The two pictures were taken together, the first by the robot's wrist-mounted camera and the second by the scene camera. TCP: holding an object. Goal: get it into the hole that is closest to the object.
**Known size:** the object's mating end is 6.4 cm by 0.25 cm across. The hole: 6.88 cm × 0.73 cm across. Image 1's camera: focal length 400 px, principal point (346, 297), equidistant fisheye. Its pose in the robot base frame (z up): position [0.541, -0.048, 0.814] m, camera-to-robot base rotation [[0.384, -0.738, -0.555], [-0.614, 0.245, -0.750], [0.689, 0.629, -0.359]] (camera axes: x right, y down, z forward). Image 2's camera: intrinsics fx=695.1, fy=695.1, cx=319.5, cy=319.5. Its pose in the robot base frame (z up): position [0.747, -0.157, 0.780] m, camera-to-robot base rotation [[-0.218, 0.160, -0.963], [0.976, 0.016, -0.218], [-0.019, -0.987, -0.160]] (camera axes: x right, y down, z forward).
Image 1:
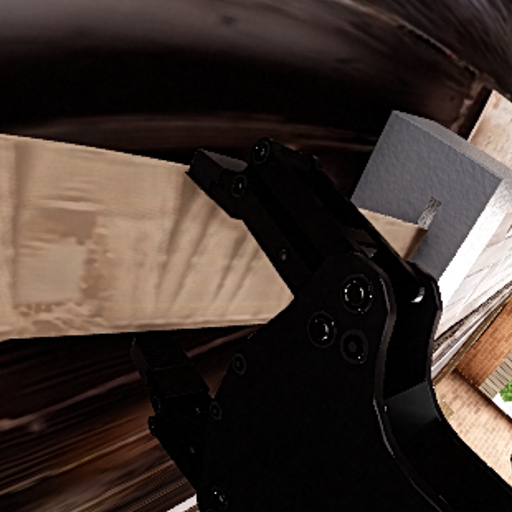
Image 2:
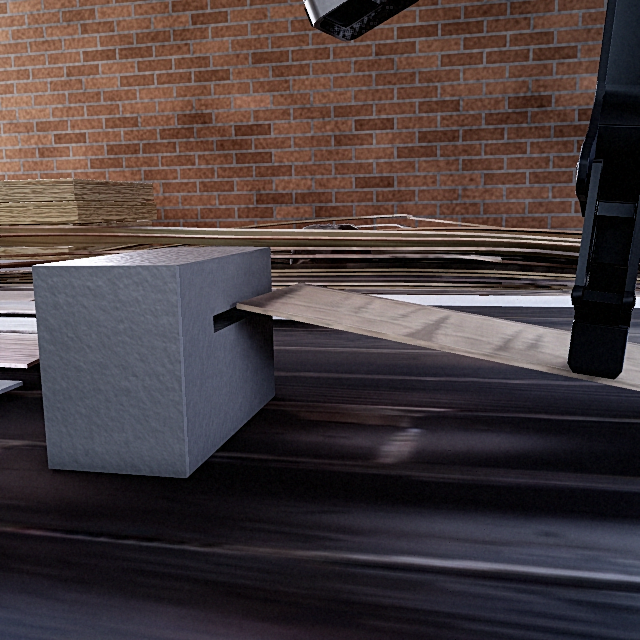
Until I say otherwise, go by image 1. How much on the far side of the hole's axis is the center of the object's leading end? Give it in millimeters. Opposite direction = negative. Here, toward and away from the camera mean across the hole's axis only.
7
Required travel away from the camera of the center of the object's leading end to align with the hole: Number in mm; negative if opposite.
-7
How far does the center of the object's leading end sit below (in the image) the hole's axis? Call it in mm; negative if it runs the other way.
14
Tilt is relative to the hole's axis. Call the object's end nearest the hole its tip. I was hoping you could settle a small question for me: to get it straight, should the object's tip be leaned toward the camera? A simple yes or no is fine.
Yes
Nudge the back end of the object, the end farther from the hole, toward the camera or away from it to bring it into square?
Away from it
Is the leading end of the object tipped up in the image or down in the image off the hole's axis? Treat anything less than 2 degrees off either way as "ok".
down
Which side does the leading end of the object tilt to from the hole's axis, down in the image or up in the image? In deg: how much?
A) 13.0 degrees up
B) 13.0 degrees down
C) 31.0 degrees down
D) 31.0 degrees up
B
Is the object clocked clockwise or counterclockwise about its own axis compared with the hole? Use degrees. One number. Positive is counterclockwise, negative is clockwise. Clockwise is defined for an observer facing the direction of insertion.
3.0
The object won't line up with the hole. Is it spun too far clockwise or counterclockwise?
It's spun 3.0° too far counterclockwise.
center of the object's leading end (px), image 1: (399, 273)
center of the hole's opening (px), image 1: (410, 246)
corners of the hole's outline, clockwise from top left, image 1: (432, 196), (441, 203), (390, 290), (382, 284)
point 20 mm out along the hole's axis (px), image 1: (393, 250)
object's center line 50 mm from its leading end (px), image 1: (349, 269)
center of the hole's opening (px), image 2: (240, 312)
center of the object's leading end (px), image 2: (271, 294)
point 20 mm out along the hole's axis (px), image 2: (282, 313)
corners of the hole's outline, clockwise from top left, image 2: (213, 316), (262, 295), (262, 309), (213, 333)
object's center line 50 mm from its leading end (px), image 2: (368, 312)
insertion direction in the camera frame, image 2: [-0.98, -0.02, 0.22]
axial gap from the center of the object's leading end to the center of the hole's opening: 11 mm
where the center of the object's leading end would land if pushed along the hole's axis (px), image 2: (249, 294)
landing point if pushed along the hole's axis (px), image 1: (408, 269)
